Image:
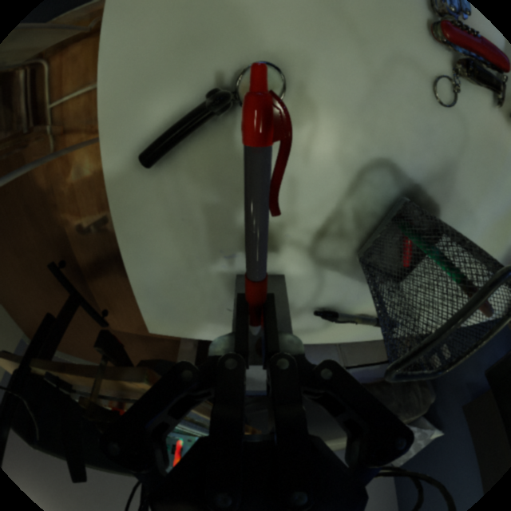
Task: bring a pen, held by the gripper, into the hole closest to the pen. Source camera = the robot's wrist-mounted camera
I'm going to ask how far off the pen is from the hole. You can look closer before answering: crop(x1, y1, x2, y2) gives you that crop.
crop(200, 280, 300, 380)
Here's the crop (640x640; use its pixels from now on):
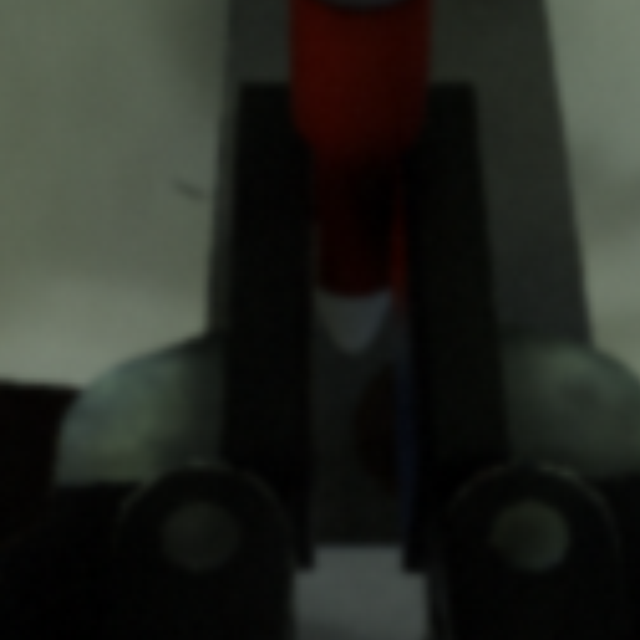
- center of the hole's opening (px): (453, 428)
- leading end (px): (352, 335)
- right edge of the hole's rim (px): (535, 432)
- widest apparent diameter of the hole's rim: 164 px
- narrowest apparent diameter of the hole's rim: 140 px
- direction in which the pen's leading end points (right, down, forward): [-0.01, 0.76, 0.64]
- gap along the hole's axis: 5 mm
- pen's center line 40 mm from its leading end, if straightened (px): (357, 72)
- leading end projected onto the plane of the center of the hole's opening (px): (351, 361)

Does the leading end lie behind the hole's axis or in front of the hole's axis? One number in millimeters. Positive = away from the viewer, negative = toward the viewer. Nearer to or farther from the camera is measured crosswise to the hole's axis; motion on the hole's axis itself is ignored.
7

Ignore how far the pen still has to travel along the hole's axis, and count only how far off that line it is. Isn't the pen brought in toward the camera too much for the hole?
No

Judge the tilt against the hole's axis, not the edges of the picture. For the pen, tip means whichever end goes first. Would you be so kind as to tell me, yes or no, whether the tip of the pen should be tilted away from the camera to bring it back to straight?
No

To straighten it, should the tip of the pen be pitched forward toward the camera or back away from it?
The tip should be pitched forward toward the camera.

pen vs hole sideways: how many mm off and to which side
11 mm, left

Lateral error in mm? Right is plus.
-11 mm
